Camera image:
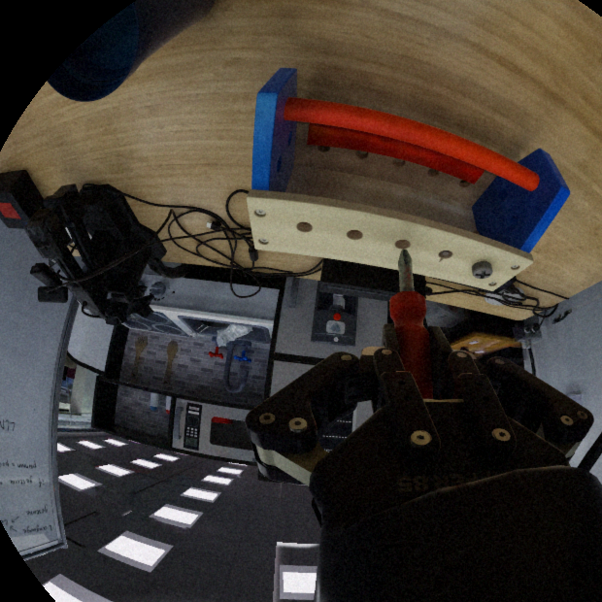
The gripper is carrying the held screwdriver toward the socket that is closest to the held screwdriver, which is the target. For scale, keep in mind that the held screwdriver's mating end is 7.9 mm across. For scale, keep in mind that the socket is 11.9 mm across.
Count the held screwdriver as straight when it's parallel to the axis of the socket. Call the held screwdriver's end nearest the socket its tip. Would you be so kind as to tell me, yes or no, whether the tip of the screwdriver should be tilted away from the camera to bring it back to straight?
No
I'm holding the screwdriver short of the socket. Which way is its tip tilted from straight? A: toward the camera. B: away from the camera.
B
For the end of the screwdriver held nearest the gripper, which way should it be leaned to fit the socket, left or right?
left
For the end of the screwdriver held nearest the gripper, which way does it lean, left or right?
right
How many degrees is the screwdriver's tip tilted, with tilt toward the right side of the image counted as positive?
-2°
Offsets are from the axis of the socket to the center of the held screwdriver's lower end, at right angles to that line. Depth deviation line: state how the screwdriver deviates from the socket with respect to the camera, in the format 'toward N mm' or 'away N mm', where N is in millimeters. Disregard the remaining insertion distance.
toward 3.8 mm
